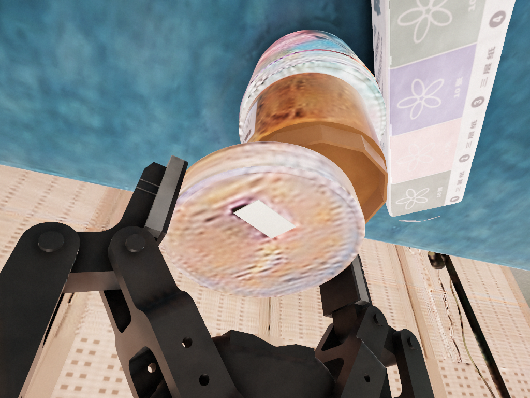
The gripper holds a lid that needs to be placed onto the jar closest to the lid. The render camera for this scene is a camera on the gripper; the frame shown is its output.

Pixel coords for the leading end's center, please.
[263, 221]

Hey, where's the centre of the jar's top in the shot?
[311, 199]

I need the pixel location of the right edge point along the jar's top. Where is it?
[387, 197]

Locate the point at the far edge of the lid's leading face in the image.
[270, 273]

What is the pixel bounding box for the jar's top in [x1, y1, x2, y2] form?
[239, 140, 387, 240]

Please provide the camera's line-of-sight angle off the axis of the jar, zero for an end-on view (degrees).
49

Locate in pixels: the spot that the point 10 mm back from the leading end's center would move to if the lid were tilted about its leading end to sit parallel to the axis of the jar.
[262, 239]

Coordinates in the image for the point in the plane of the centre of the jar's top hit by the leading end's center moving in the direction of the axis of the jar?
[264, 188]

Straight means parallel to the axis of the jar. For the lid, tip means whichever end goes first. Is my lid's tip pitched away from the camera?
Yes.

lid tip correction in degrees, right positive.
4

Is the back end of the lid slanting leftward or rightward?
It slants rightward.

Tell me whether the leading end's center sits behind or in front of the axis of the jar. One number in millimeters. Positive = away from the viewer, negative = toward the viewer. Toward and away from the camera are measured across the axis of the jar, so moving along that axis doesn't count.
-10

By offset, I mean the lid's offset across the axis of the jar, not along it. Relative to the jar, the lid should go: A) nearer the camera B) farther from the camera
B
